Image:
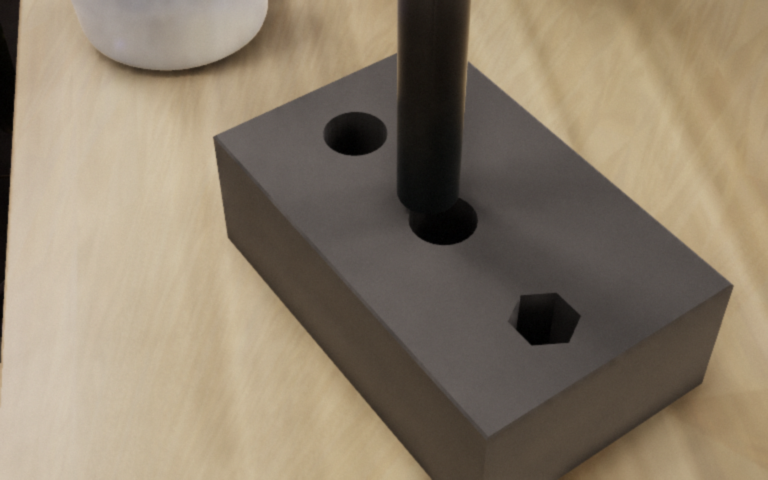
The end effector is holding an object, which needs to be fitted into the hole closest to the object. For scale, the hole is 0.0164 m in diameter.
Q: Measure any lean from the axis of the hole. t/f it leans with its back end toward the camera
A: true
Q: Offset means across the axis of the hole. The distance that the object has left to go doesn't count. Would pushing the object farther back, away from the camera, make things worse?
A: Yes
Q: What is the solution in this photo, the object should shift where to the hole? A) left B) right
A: B
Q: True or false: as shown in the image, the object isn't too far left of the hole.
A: False
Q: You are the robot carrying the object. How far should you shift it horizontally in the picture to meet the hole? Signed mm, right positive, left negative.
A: +3.9 mm
